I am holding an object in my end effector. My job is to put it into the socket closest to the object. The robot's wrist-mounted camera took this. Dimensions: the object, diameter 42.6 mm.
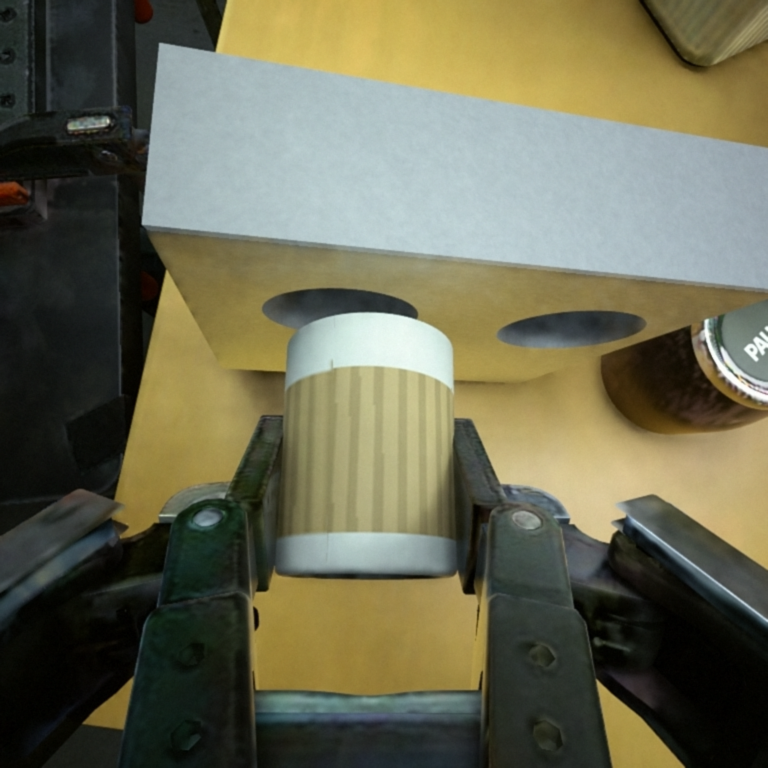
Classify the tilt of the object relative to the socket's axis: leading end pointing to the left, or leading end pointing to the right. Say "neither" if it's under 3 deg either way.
neither
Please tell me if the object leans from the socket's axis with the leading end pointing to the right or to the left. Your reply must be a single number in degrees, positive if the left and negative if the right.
-1
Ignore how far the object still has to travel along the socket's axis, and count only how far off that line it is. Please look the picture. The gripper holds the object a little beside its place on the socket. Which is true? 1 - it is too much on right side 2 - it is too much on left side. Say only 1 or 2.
1
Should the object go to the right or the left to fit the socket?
It should go to the left.
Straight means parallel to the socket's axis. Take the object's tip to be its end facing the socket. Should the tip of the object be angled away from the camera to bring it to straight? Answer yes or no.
no
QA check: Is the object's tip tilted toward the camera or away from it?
The tip is tilted 14° away from the camera.
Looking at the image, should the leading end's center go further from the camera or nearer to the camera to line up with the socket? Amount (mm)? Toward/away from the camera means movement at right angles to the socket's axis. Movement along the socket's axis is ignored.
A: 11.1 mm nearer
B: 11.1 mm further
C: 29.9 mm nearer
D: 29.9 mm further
B
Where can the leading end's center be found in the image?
(370, 355)
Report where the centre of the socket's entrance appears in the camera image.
(341, 315)
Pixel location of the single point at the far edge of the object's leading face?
(367, 386)
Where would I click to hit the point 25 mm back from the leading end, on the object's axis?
(368, 448)
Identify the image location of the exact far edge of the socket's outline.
(342, 335)
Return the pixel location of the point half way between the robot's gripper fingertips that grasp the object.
(368, 448)
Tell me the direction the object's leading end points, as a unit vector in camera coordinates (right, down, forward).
[0.01, -0.92, 0.39]
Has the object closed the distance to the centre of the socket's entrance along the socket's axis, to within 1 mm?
No
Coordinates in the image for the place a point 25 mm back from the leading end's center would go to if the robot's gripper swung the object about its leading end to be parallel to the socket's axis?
(368, 451)
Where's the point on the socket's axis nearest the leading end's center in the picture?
(339, 362)
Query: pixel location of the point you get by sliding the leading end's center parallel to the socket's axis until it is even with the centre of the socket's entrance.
(371, 303)
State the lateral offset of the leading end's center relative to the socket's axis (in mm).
13.8
